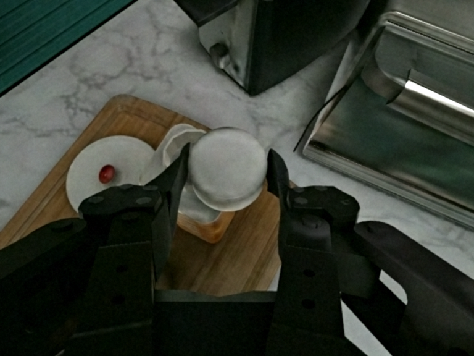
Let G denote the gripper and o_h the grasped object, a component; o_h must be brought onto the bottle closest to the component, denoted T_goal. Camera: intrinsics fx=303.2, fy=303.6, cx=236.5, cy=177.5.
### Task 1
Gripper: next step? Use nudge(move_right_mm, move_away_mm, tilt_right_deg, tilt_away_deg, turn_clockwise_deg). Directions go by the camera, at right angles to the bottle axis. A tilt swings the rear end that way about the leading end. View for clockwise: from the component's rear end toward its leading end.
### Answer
nudge(-19.1, 16.0, 1, 0, 0)
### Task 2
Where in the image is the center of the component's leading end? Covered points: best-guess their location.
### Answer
(228, 175)
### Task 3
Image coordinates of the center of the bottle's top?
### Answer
(193, 156)
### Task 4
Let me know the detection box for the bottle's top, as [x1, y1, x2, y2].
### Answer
[162, 129, 223, 185]
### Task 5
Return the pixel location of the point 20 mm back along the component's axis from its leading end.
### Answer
(228, 163)
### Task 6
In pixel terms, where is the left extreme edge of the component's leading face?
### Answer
(191, 180)
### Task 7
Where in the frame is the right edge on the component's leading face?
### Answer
(264, 171)
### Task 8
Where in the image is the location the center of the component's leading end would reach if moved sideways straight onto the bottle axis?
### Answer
(192, 153)
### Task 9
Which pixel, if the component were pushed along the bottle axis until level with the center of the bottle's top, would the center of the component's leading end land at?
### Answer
(228, 177)
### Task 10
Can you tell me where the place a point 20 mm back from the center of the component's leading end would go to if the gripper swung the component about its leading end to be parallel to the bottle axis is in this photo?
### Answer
(228, 163)
